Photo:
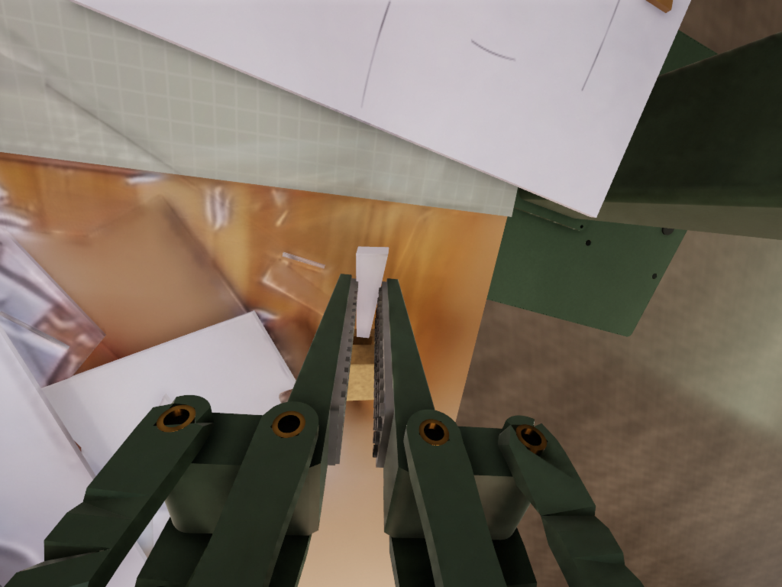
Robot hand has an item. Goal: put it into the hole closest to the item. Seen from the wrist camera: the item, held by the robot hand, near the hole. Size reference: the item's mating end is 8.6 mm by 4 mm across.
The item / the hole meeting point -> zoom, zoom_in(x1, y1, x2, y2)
zoom_in(310, 270, 410, 370)
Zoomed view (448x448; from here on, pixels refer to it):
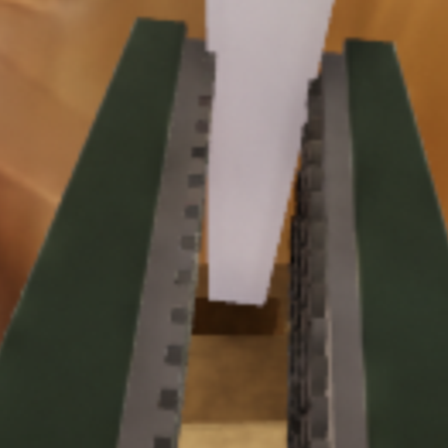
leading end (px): (238, 289)
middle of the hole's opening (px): (236, 316)
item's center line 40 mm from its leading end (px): (262, 40)
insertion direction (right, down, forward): [-0.13, 0.78, 0.61]
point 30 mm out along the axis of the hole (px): (259, 109)
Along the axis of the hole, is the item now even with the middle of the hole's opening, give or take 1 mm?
no
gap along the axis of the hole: 0.5 cm
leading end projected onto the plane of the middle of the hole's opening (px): (235, 318)
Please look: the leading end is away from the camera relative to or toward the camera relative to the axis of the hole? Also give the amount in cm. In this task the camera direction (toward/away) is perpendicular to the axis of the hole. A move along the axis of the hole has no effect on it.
0.0 cm
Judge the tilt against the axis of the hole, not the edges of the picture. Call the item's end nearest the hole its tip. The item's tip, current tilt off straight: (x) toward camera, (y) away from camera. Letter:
y
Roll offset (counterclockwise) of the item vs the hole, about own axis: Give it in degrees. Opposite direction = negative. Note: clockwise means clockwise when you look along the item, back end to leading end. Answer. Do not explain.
-12
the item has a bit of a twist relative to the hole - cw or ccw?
cw
